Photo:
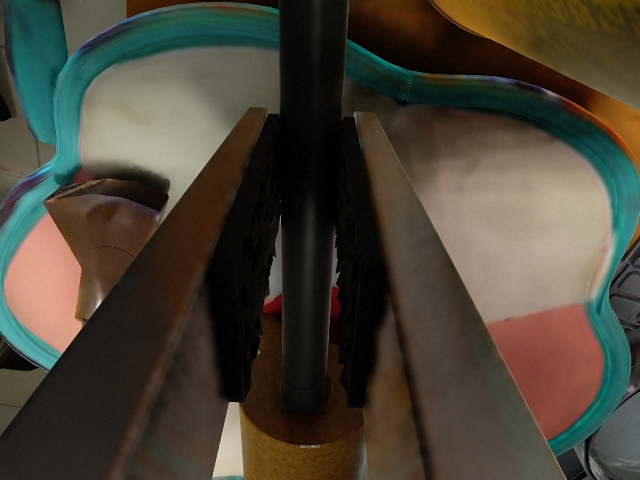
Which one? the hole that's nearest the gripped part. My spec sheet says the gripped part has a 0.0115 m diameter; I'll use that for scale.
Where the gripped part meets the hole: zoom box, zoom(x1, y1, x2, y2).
zoom(190, 250, 400, 460)
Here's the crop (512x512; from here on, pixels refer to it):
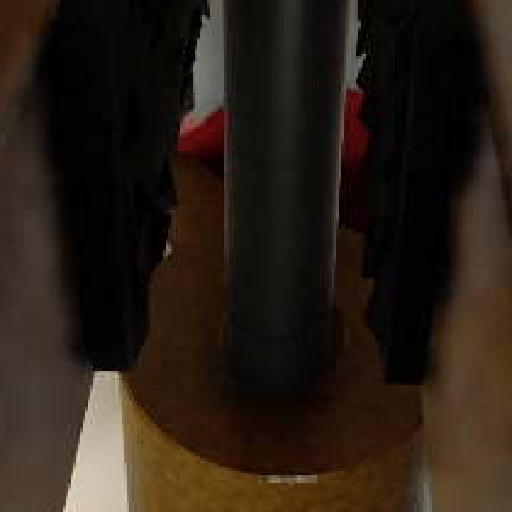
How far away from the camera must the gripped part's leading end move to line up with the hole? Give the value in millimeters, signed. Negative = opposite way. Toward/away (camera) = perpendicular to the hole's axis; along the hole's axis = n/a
4.6
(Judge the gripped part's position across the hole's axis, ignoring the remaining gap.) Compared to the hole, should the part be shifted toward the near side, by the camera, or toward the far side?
Toward the far side, 4.6 mm.
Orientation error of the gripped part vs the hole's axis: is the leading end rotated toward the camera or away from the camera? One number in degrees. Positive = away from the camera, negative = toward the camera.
1
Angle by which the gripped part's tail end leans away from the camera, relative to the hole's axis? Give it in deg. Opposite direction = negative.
-1
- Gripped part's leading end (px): (277, 356)
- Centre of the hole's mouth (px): (284, 331)
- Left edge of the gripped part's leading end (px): (226, 355)
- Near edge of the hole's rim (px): (282, 384)
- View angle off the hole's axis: 41°
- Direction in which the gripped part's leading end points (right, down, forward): [-0.04, 0.84, 0.54]
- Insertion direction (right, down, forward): [-0.05, 0.85, 0.52]
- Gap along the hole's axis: 1.1 mm
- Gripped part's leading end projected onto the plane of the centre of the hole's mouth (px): (277, 363)
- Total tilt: 1°
